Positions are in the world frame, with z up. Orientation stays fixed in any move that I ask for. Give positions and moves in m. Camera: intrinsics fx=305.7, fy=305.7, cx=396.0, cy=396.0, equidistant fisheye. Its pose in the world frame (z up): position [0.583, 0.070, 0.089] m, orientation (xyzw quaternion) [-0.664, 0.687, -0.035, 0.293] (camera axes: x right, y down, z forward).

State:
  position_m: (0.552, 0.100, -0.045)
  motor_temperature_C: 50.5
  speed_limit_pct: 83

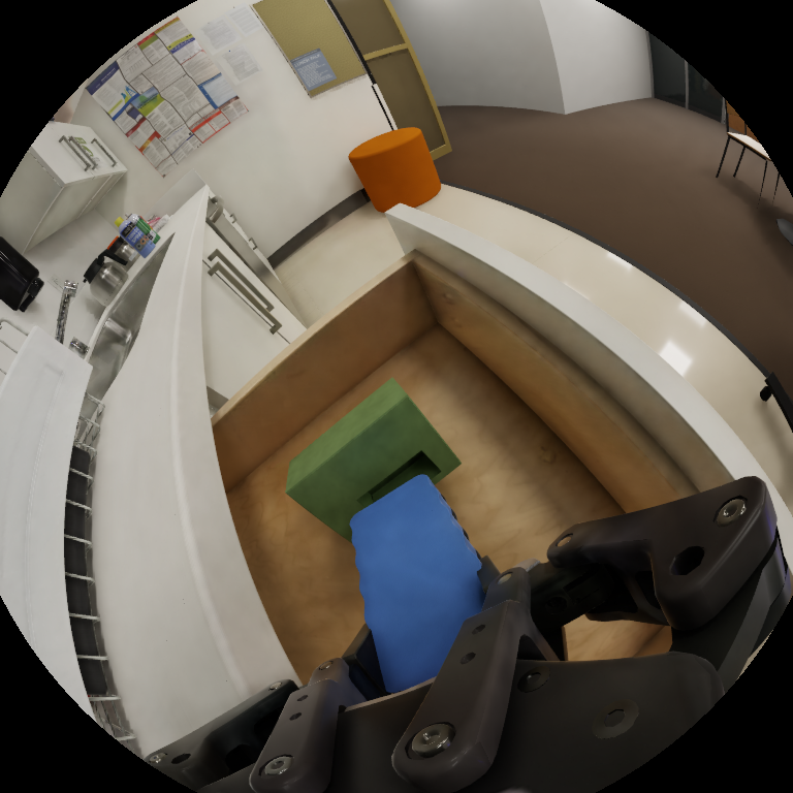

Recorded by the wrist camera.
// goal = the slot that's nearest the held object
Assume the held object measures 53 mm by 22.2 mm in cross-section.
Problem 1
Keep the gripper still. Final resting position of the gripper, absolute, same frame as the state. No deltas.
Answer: (0.552, 0.100, -0.045)
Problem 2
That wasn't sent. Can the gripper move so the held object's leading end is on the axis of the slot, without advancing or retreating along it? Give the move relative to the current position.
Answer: (0.000, -0.006, -0.005)
